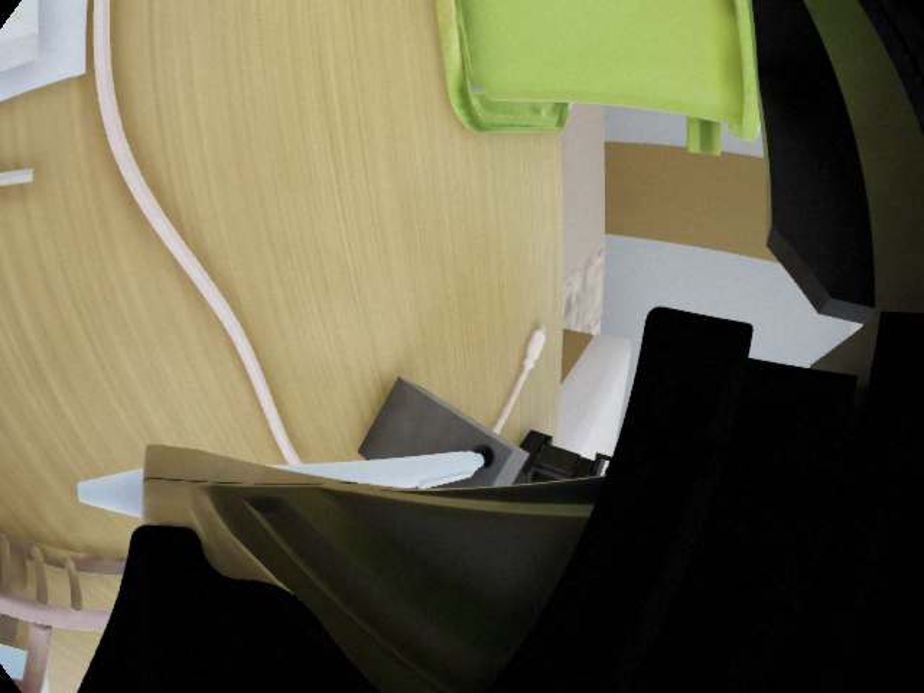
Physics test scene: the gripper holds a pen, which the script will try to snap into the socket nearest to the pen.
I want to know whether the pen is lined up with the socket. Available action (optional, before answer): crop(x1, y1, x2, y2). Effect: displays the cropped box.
crop(400, 390, 550, 540)
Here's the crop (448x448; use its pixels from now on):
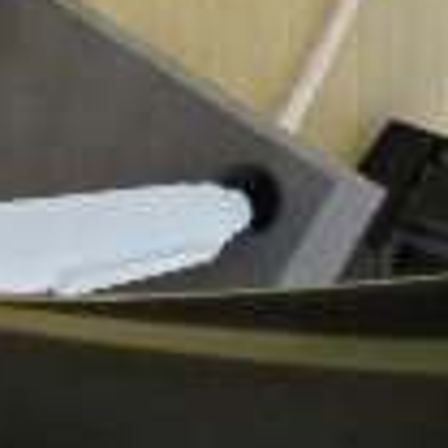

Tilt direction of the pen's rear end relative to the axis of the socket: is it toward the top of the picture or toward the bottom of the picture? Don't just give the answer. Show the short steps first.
Leading end at (231, 211)
50 mm back along its center line: (44, 242)
If it were straight, that would be at (40, 185)
The difference has a component of 56.1 px toward the bottom of the picture
At about 8.95 px/mm, that's 56.1 / 8.95 = 6.3 mm
Its rear end leans asin(6.3 / 50) = 7° that way, so its leading end points toward the top of the picture
Answer: Down

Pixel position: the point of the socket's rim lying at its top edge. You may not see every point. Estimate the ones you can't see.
(249, 162)

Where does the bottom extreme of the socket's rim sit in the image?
(239, 236)

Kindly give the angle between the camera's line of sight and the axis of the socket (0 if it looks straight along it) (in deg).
25

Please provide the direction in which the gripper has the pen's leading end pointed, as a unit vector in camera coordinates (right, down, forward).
[0.44, 0.19, 0.88]

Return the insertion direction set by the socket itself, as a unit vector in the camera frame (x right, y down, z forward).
[0.46, 0.31, 0.83]

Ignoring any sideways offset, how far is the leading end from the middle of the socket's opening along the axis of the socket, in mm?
1.5 mm

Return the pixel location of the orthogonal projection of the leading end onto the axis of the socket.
(240, 199)

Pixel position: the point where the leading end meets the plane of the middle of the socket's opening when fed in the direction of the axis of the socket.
(235, 211)

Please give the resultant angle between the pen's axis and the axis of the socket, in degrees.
7
